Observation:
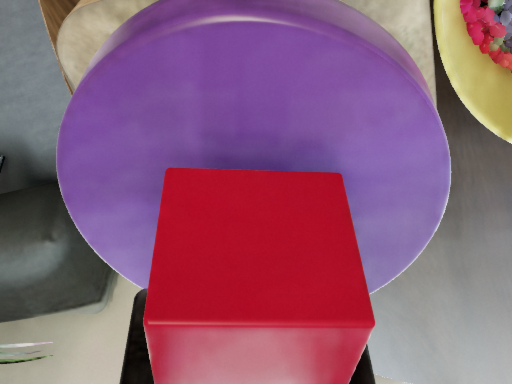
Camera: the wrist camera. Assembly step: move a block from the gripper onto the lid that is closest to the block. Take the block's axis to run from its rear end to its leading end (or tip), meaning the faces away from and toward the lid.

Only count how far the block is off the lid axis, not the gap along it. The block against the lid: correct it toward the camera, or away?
away
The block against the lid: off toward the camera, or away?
toward the camera
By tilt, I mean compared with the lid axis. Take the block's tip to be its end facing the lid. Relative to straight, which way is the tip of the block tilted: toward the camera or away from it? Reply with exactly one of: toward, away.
toward
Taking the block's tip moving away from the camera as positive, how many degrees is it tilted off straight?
-3.5°
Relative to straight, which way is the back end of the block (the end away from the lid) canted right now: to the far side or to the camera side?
Far side
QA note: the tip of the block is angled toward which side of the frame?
Left
